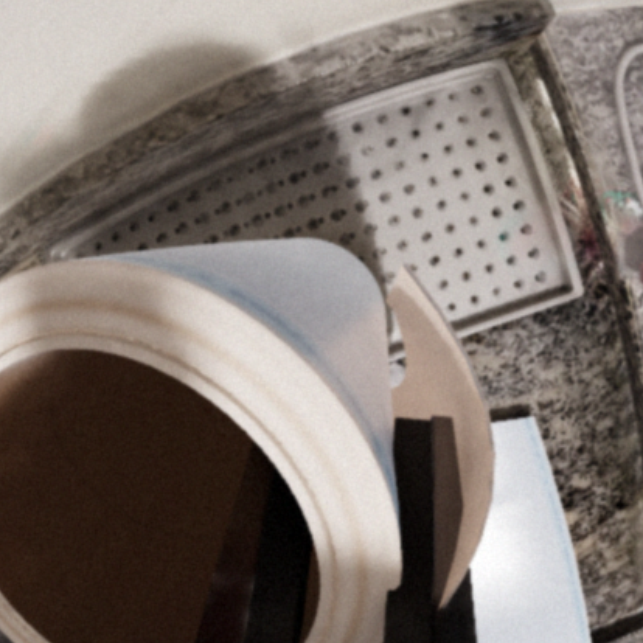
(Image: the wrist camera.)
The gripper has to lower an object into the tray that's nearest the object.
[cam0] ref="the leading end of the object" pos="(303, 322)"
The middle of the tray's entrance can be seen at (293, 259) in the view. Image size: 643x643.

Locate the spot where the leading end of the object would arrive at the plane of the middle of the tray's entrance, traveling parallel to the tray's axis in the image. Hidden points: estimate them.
(307, 318)

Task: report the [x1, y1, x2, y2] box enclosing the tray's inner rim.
[49, 65, 573, 448]

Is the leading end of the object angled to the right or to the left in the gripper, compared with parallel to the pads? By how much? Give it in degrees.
0°

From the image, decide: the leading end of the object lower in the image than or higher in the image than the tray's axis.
Lower

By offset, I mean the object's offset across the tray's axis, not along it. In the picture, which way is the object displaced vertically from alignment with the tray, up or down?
Down

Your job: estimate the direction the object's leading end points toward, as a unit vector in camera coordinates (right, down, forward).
[0.02, -0.30, 0.95]

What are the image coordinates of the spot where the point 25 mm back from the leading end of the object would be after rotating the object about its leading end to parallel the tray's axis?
(297, 329)

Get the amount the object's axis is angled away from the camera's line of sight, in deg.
13°
